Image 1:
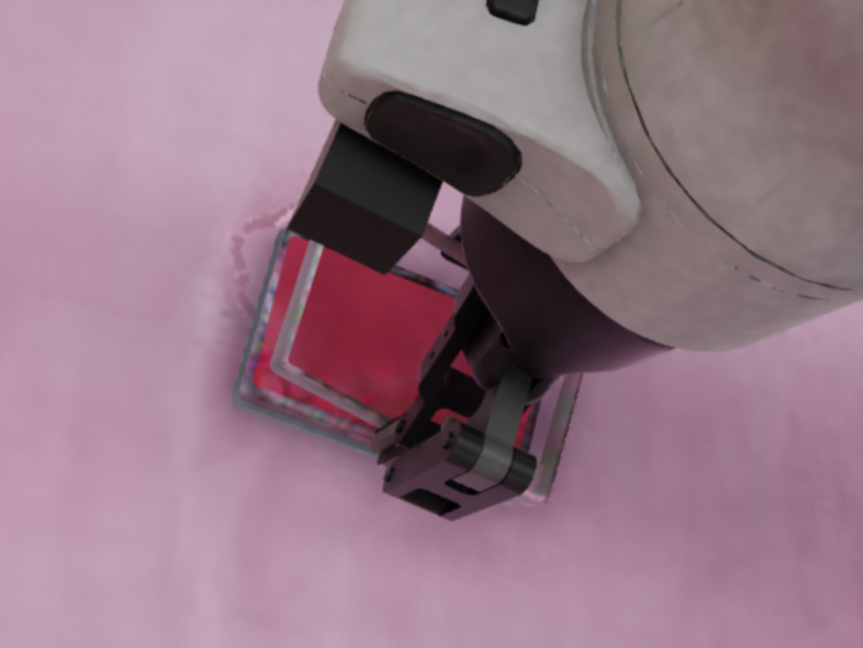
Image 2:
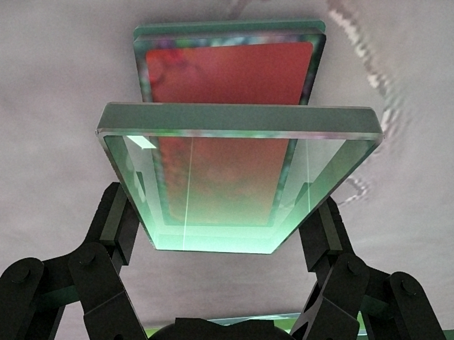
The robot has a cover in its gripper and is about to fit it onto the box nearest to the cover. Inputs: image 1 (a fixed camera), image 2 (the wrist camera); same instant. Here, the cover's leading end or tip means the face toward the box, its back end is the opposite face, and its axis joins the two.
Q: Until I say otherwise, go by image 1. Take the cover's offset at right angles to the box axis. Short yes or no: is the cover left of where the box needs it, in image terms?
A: No

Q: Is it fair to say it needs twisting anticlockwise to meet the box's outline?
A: Yes

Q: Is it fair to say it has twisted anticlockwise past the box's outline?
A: No

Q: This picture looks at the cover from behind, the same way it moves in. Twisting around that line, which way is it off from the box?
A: Clockwise.

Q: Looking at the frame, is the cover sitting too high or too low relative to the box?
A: Too low

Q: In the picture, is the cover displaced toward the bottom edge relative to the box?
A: Yes

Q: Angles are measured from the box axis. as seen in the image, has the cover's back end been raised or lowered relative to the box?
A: it's been lowered.

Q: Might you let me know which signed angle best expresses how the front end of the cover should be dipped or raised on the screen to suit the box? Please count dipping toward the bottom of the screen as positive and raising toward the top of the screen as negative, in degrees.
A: +5°

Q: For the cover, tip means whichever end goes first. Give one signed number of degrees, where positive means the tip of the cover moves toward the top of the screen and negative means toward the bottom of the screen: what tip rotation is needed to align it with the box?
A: -5

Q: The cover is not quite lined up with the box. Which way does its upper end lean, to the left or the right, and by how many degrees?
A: To the right, 15°

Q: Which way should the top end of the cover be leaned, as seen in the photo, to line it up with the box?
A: Left

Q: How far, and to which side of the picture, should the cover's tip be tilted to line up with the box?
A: 15° to the right
